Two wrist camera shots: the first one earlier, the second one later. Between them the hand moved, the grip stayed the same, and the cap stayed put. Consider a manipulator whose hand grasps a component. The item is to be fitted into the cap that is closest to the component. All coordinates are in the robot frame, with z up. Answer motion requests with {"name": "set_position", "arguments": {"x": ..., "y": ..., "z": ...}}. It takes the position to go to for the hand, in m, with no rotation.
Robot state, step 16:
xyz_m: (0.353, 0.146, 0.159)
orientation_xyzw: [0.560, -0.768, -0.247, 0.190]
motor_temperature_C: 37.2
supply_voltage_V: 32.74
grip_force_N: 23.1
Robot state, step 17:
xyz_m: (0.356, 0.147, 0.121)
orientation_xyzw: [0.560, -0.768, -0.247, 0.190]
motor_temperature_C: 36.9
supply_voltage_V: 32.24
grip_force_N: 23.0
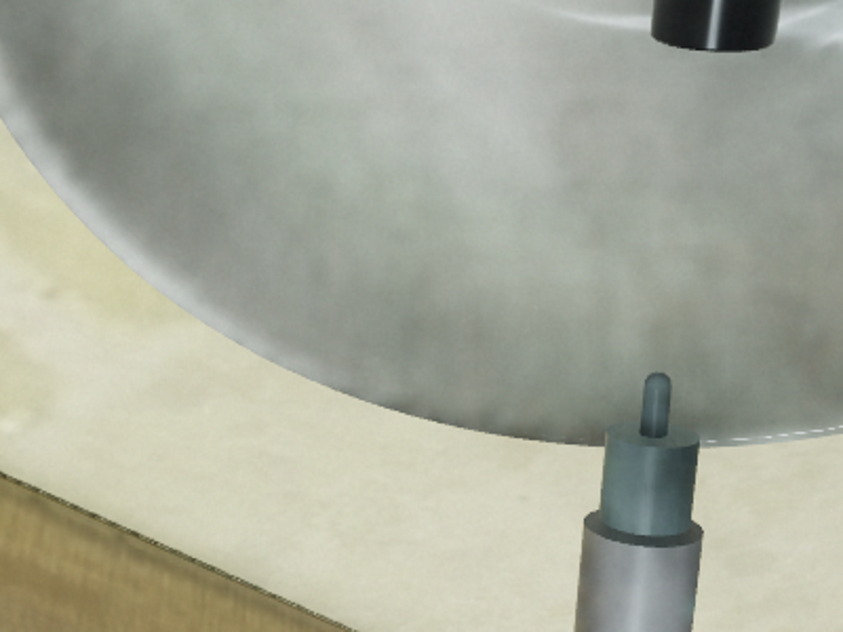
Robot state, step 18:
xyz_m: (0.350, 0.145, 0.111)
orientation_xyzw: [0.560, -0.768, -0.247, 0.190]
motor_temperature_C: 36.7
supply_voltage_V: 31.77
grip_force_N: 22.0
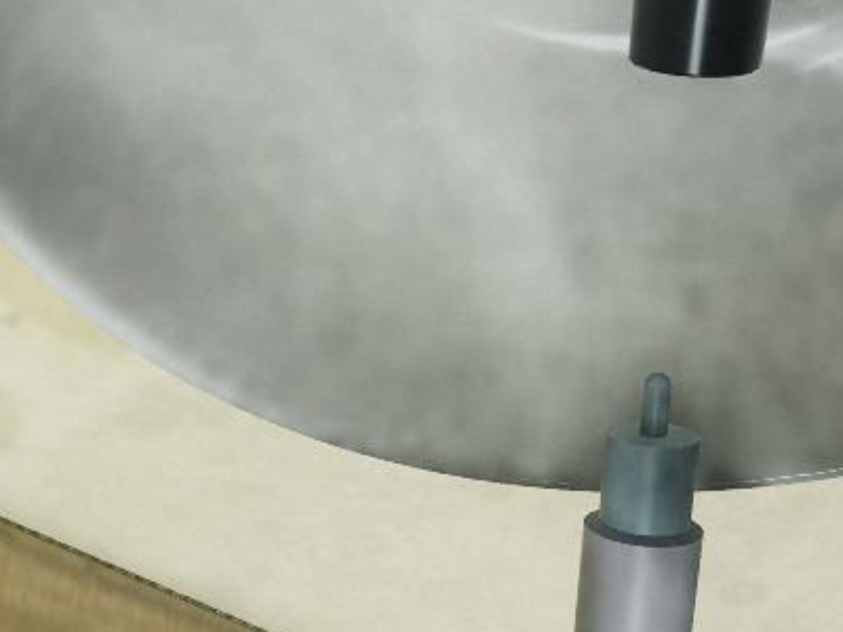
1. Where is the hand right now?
(0.350, 0.145, 0.111)
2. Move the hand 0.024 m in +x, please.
{"name": "set_position", "arguments": {"x": 0.374, "y": 0.145, "z": 0.111}}
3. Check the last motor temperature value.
36.7 C
